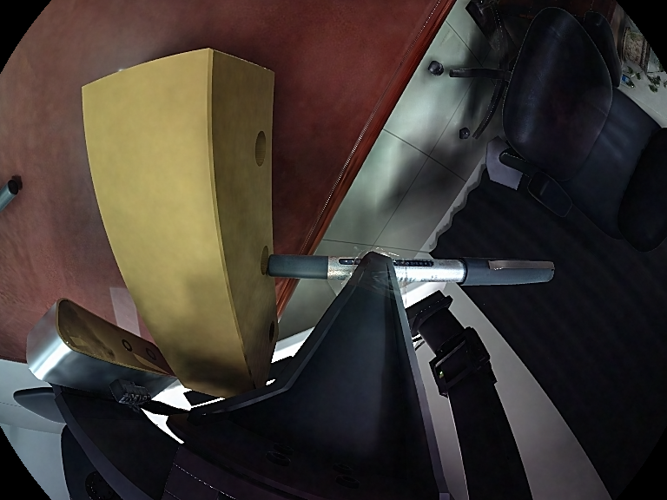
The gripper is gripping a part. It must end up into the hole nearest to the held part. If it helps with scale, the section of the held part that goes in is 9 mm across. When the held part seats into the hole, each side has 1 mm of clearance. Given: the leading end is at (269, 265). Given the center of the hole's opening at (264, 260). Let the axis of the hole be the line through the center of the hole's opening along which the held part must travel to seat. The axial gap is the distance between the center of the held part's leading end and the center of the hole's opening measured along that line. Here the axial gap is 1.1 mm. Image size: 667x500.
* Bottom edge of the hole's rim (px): (263, 275)
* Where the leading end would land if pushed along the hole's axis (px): (266, 264)
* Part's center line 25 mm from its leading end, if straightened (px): (334, 271)
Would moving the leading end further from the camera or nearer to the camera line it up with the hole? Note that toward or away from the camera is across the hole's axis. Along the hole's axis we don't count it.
Nearer
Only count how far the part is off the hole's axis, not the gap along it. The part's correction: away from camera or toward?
Toward the camera.
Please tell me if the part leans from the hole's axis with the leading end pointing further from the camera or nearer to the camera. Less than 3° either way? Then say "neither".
neither
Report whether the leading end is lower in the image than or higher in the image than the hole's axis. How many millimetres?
1.7 mm lower
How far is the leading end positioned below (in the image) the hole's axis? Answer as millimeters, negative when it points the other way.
1.7
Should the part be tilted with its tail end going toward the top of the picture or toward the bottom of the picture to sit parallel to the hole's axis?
Down
